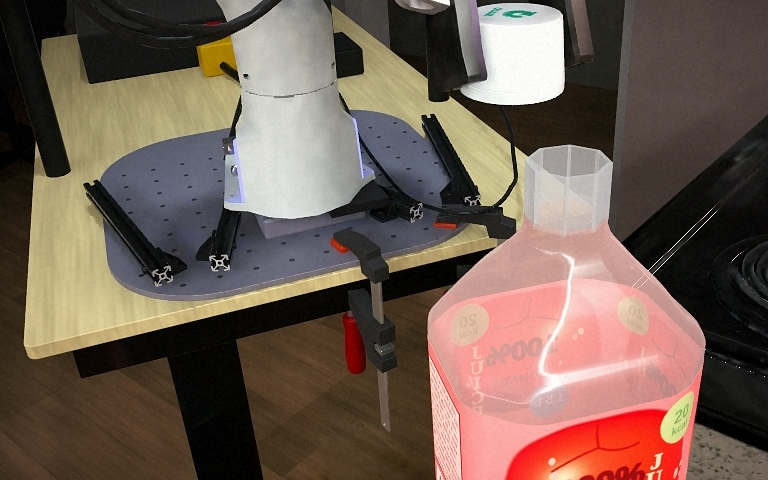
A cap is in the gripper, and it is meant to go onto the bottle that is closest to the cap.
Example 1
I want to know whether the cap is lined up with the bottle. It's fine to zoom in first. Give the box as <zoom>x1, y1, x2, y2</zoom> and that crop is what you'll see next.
<zoom>340, 0, 670, 330</zoom>
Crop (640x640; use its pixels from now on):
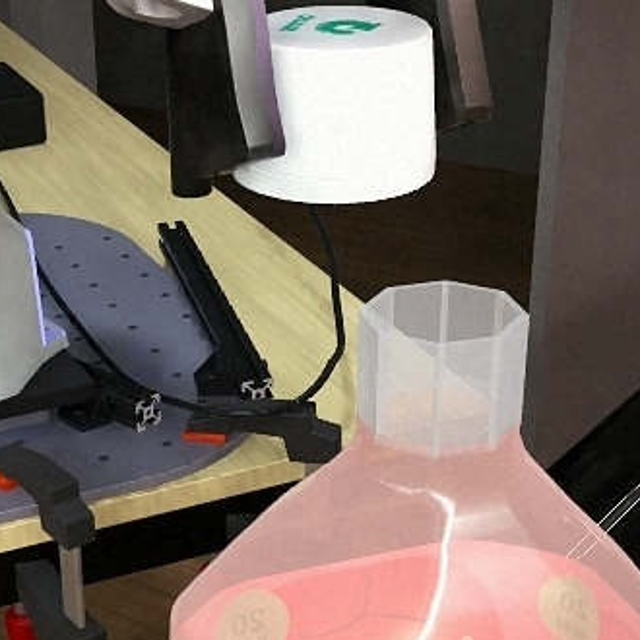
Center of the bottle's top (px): (442, 312)
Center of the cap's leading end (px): (332, 170)
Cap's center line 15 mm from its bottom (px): (335, 79)
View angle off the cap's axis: 71 deg
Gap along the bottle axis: 22.5 mm
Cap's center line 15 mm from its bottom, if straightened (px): (333, 79)
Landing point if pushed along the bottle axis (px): (330, 297)
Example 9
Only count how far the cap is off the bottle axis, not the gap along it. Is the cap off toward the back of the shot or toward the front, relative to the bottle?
Toward the back
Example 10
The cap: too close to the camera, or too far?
Too far
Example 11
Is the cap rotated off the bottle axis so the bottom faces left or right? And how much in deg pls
1 deg left
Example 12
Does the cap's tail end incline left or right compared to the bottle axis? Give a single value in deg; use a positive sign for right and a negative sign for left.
1
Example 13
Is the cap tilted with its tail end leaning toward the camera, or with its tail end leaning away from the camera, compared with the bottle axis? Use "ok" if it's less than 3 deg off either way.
ok
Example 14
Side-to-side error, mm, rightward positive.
-18.5 mm
